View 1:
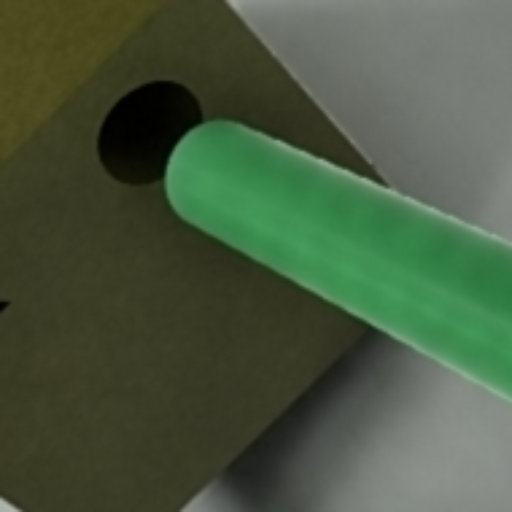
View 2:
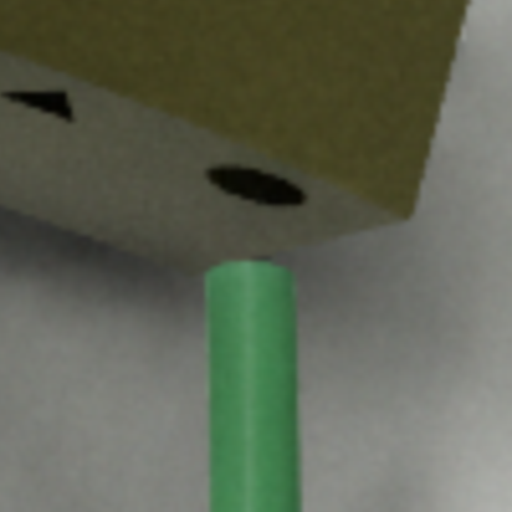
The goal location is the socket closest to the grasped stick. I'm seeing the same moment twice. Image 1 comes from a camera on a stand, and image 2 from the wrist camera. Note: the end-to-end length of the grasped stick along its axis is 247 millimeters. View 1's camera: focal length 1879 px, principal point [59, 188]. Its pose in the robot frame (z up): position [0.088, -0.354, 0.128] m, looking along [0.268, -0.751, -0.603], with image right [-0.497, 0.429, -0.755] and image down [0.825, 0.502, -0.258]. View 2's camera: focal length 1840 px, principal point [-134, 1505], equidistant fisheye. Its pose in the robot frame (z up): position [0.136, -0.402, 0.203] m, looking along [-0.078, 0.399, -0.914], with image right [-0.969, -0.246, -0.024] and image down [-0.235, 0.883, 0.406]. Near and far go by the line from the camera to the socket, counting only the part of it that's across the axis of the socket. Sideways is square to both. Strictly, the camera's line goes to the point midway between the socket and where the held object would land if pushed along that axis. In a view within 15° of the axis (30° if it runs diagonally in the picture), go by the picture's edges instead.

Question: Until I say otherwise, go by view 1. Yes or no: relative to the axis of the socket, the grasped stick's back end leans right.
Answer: Yes

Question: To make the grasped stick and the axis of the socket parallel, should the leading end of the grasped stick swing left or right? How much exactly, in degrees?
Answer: Right, 10°

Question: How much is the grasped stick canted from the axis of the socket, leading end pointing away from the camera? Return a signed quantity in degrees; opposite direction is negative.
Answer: 13

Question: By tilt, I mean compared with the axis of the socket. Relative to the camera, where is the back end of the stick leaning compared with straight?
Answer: Toward the camera

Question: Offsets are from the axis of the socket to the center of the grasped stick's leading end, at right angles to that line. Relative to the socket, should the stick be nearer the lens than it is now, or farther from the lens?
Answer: Farther

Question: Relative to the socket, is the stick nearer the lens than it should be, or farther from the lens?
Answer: Nearer

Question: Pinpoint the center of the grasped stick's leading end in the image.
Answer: [214, 173]

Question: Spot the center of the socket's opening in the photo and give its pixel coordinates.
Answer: [150, 133]

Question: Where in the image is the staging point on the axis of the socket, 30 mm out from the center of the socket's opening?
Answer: [367, 357]

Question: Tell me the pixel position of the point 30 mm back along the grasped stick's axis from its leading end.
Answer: [464, 299]

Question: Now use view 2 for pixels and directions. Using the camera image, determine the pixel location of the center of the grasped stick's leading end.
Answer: [250, 278]

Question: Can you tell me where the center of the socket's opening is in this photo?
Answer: [256, 186]

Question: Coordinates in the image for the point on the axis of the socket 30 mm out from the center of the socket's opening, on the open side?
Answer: [173, 483]

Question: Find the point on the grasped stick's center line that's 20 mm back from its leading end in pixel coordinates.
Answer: [253, 483]

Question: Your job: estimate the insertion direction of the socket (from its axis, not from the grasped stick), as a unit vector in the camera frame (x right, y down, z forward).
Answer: [0.25, -0.88, -0.40]

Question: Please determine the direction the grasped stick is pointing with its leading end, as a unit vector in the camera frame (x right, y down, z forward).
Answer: [0.02, -0.96, -0.26]

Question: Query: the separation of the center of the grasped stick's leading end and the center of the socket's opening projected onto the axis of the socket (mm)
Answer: 9 mm

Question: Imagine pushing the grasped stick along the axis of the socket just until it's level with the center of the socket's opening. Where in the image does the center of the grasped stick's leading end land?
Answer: [275, 189]

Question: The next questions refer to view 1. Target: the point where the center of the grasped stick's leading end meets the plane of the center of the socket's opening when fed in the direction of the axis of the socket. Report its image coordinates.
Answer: [155, 113]
